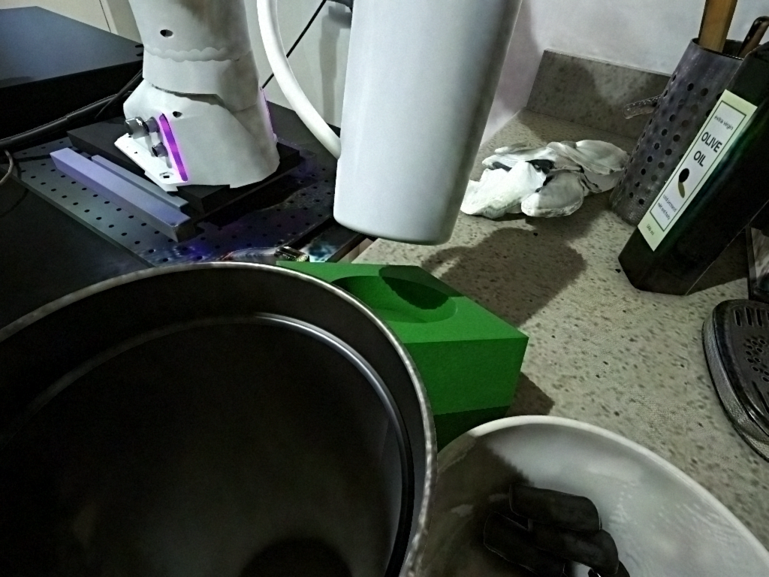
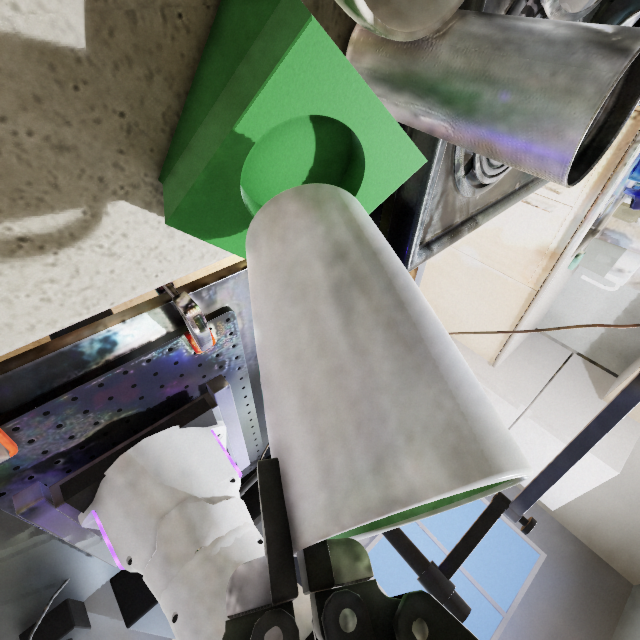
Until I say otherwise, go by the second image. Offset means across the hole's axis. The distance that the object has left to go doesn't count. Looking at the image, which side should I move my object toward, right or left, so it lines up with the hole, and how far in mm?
Right, 11.5 mm

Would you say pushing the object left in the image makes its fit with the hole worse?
Yes

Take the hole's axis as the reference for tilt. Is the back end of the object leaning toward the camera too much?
Yes

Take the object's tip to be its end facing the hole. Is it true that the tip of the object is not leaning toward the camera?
Yes

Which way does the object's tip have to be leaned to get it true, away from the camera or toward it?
Toward

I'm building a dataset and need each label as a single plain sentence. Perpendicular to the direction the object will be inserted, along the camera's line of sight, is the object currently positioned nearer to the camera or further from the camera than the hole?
It is positioned further from the camera.
